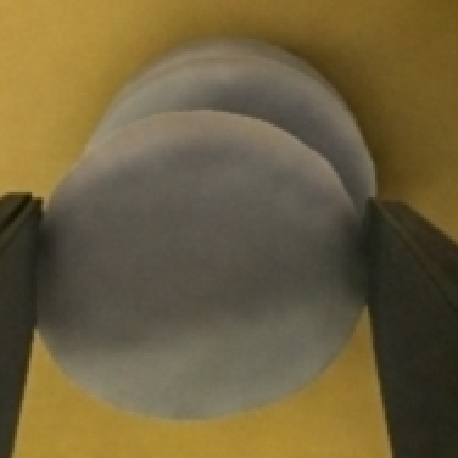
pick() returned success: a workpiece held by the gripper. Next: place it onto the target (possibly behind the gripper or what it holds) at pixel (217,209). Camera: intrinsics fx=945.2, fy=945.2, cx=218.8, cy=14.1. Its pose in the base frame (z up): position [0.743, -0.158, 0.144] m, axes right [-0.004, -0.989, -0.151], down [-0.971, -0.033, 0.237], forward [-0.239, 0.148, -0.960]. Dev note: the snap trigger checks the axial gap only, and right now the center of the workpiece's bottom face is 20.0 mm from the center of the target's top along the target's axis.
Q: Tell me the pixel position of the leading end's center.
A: (198, 262)

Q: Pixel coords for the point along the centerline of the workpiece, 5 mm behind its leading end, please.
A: (199, 282)

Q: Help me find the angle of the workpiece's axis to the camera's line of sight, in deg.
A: 36.3

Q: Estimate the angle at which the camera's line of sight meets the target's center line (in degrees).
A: 26.9

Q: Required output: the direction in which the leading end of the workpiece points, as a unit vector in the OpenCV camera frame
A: [-0.06, -0.37, 0.93]

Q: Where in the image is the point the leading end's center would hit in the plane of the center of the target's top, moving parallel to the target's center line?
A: (217, 207)

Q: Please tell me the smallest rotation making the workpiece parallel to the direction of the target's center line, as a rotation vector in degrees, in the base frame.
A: [-12, 8, 0]

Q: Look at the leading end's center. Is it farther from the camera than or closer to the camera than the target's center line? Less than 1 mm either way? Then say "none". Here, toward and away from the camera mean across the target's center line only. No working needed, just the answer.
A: none

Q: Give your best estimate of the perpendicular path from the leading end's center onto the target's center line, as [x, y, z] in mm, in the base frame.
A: [-0.4, 0.1, 0.0]

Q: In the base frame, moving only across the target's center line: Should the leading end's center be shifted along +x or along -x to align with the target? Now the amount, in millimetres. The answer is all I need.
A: 0 mm

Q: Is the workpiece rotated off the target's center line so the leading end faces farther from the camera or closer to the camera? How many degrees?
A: 3.8 degrees closer

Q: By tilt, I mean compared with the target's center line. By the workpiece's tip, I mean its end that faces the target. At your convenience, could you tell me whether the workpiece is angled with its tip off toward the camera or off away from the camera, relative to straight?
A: Toward

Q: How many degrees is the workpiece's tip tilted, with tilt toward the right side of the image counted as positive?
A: -13.6°

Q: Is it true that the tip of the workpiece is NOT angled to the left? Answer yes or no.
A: no
